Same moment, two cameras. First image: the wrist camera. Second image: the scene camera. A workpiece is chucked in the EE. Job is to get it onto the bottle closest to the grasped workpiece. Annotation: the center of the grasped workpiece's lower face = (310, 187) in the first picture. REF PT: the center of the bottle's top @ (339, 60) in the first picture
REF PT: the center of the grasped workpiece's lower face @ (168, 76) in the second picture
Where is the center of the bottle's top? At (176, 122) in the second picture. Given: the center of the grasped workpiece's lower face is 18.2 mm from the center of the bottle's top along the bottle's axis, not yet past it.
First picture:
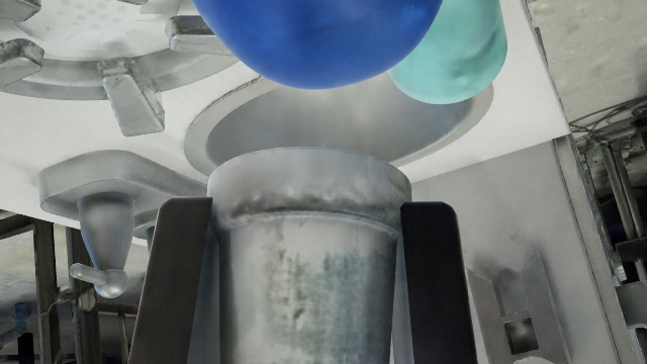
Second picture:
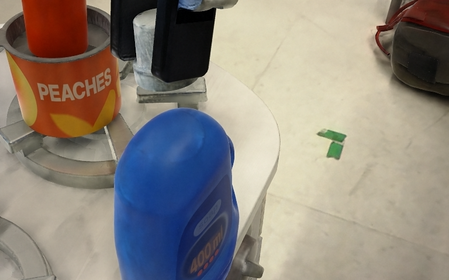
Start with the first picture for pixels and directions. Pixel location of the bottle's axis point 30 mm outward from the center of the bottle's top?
(383, 271)

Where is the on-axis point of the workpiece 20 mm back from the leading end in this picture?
(305, 347)

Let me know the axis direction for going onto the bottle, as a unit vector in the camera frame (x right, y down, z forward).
[-0.18, -0.93, 0.33]

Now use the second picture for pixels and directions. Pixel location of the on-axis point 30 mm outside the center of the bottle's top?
(173, 62)

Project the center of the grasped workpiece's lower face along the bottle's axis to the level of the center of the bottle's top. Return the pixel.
(170, 110)

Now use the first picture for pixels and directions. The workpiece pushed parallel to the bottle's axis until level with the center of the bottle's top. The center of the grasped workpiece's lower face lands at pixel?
(286, 60)

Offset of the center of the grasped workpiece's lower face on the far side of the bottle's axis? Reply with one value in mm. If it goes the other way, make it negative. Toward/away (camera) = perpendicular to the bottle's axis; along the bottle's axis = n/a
-3.0

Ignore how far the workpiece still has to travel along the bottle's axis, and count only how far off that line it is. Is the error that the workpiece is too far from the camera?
No

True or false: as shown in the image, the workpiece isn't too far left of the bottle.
False

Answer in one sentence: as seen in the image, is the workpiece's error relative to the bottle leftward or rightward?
Its error is leftward.

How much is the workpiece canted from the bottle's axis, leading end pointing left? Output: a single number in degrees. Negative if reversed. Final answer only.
-11

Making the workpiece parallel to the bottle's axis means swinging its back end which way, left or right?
Right

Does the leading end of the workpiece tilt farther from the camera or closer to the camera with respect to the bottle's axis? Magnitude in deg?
Farther, 4°
